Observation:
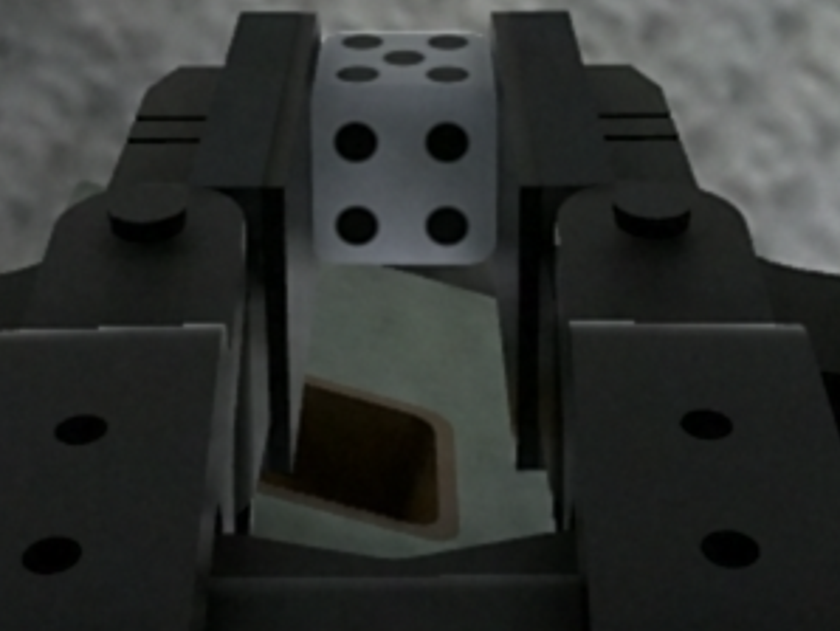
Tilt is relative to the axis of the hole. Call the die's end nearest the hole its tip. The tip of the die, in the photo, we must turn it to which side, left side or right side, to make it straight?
left
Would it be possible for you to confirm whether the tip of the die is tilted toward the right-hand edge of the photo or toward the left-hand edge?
It is tilted toward the right-hand edge.
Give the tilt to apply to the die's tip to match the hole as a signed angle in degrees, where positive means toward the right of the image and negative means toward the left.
-17°
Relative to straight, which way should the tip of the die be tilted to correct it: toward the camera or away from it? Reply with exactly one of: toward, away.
toward
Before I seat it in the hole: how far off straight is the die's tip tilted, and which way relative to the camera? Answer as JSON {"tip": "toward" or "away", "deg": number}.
{"tip": "away", "deg": 8}
